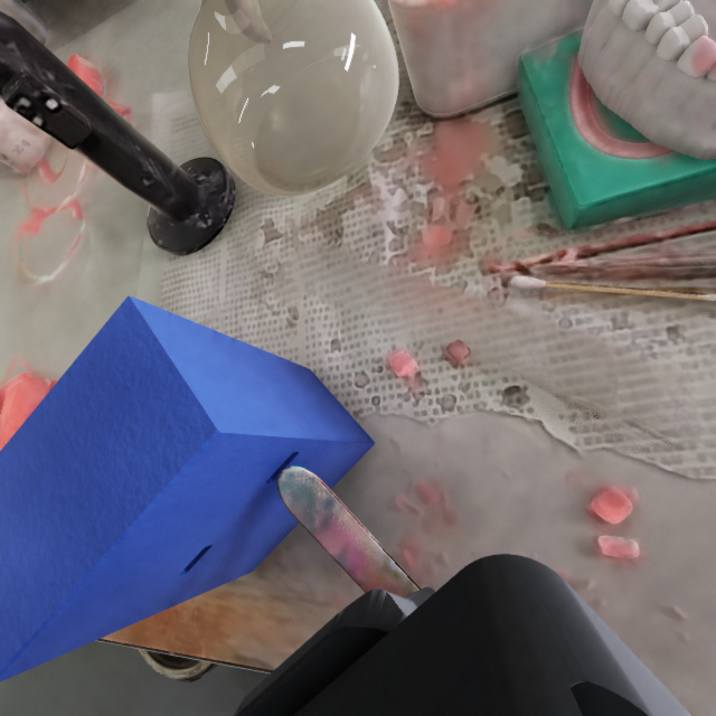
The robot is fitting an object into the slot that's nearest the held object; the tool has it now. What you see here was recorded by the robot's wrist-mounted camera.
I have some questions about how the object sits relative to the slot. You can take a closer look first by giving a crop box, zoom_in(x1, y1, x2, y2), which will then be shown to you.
zoom_in(200, 430, 410, 640)
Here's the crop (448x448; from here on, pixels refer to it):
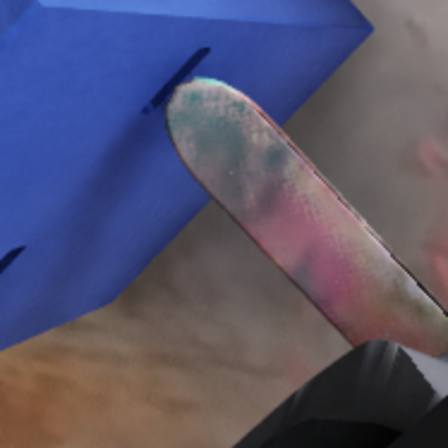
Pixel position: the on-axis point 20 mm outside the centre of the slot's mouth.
(264, 206)
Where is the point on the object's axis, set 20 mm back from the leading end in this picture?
(282, 201)
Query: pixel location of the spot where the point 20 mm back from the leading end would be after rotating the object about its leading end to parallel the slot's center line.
(268, 216)
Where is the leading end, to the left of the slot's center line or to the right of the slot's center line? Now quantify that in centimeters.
Left, 0.04 cm
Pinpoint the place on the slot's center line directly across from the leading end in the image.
(181, 90)
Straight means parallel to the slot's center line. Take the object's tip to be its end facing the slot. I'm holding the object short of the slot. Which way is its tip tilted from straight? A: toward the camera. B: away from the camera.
A
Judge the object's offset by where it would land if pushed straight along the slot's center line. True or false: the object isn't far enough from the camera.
True
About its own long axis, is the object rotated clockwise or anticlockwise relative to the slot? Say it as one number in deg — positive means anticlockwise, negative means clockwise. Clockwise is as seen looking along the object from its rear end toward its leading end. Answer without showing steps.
-12
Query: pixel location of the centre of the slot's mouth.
(175, 81)
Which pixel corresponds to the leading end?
(175, 87)
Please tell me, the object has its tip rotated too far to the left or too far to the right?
Too far to the left.
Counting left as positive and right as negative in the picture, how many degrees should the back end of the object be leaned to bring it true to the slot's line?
7°
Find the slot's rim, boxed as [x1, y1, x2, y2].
[135, 47, 213, 115]
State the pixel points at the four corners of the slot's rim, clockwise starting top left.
(199, 47), (213, 47), (151, 114), (135, 115)
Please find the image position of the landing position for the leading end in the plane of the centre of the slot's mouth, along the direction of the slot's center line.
(168, 77)
